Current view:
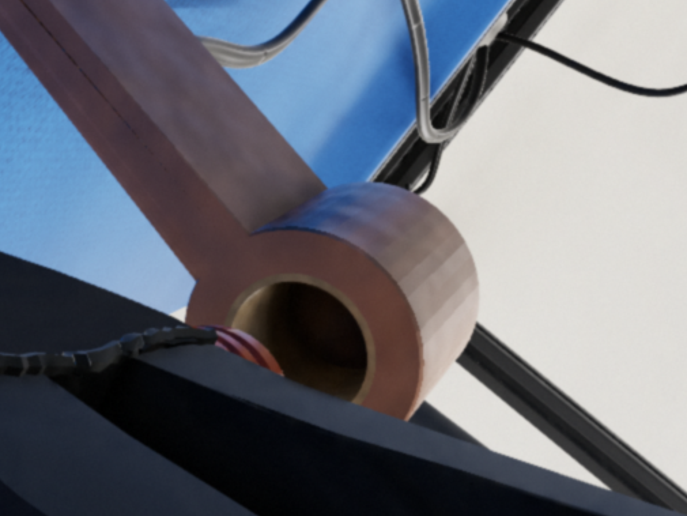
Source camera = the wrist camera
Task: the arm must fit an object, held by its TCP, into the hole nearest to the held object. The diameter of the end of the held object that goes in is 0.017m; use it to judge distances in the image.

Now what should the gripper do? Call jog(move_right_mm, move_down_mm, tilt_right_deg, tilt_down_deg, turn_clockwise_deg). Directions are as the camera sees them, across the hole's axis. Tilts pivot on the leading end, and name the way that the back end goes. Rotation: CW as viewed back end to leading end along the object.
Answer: jog(-3.8, 5.3, 5, 14, 0)

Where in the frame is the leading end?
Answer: [219, 407]

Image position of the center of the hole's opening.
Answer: [296, 352]

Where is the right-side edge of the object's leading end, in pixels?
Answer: [295, 423]

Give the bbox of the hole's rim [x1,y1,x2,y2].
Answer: [229, 281, 367, 420]

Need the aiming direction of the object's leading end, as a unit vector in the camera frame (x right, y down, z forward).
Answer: [0.52, -0.05, 0.85]

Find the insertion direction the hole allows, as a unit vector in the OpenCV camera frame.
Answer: [0.46, -0.30, 0.84]

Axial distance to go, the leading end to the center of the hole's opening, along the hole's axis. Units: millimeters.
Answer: 33 mm

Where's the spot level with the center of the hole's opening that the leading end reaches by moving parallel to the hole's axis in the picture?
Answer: [327, 317]

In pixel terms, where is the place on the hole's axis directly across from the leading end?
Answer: [185, 448]
